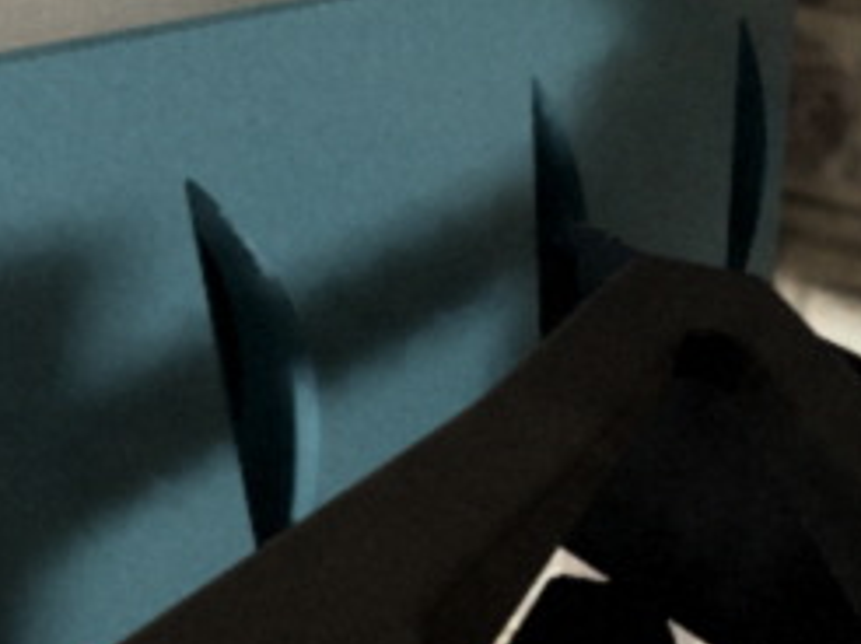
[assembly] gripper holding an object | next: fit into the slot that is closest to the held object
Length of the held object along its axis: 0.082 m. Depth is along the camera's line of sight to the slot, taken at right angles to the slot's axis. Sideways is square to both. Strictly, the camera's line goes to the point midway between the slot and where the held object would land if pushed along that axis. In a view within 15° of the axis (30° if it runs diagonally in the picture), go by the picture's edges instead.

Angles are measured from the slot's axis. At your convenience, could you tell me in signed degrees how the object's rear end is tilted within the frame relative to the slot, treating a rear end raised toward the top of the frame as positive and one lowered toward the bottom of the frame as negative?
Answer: -2°
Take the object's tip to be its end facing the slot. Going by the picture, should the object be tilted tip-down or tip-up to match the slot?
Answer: tip-down
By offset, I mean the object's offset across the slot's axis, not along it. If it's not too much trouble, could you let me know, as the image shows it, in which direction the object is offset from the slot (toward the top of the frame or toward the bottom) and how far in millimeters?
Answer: Toward the bottom of the frame, 13 mm
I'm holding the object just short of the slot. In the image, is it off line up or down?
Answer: down
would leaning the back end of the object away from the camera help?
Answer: no
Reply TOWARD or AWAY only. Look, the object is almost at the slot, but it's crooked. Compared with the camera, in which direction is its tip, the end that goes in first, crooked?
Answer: TOWARD
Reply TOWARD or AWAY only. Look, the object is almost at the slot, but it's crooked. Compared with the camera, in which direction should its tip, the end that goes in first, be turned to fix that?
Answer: AWAY
